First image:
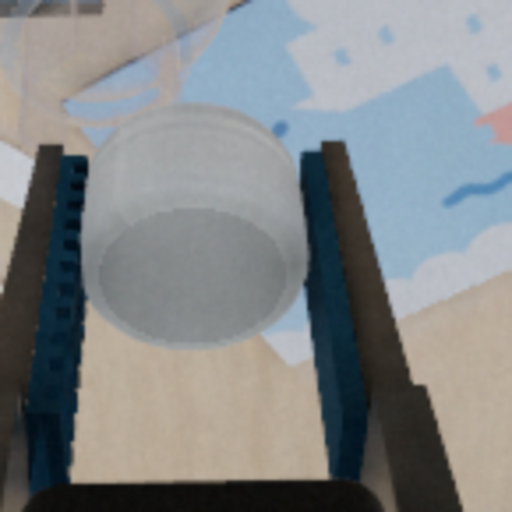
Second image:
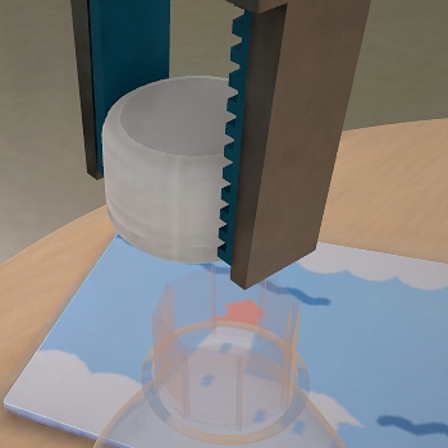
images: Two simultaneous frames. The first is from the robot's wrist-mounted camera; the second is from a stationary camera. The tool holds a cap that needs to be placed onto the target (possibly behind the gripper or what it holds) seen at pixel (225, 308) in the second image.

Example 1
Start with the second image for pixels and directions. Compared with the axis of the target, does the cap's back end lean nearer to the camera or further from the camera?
nearer
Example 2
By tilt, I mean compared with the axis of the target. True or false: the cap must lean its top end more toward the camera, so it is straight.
False
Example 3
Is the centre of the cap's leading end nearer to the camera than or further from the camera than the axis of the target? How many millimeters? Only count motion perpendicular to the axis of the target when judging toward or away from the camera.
13.4 mm further
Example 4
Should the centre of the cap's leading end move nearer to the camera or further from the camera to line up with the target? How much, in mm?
13.4 mm nearer
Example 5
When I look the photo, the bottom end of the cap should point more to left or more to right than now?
right
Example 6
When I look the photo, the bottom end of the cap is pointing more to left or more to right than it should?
left
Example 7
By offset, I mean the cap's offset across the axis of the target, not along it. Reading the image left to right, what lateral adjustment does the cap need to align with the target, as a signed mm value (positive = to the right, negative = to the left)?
+5.8 mm
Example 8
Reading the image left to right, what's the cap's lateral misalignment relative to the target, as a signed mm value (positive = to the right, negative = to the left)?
-5.8 mm
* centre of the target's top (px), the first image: (99, 114)
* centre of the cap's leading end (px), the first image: (191, 180)
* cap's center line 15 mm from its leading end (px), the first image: (192, 245)
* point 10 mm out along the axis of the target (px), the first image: (101, 153)
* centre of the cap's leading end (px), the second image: (193, 213)
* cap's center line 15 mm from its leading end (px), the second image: (194, 147)
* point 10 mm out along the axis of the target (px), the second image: (225, 265)
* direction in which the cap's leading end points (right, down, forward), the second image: [0.08, 0.76, 0.65]
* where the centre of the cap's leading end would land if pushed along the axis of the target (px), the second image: (194, 266)
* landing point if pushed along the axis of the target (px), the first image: (184, 130)
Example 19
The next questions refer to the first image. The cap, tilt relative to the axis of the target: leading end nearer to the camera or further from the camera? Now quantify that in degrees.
2 degrees further
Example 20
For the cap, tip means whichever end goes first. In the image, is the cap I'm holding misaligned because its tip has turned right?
Yes
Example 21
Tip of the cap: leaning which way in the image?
Right
